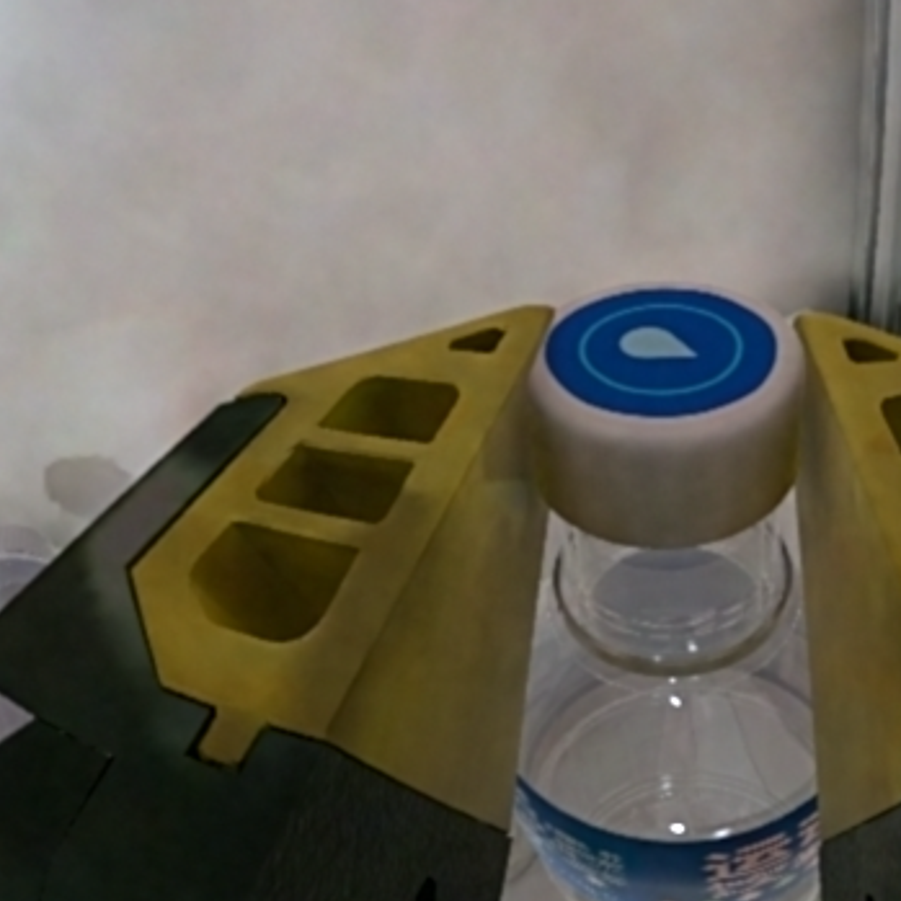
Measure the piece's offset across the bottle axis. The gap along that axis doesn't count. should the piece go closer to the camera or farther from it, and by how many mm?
closer to the camera, 1.8 mm
